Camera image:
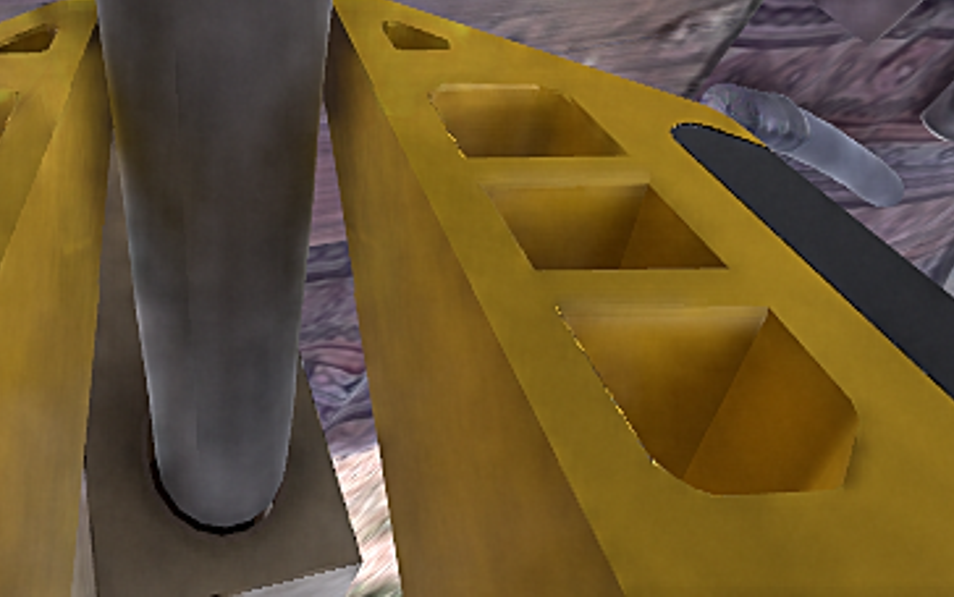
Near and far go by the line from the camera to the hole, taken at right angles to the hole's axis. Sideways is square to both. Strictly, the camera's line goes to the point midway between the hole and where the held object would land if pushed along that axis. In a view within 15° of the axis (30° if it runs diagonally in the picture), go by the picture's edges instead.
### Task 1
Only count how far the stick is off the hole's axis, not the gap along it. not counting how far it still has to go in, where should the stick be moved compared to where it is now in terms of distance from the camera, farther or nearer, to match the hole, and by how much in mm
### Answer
farther, 2 mm
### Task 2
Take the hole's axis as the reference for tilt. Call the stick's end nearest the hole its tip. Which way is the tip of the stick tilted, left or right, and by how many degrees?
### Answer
Right, 7 degrees
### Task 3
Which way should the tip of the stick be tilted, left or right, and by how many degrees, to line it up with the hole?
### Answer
Left, 7 degrees
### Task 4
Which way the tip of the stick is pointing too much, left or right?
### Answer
It points too much to the right.
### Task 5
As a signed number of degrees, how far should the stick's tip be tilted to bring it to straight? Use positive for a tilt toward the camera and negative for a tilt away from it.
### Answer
+8°
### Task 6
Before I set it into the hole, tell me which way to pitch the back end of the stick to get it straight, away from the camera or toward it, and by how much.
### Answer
Away from the camera by 8°
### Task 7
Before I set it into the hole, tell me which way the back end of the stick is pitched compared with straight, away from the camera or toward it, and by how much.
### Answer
Toward the camera by 8°
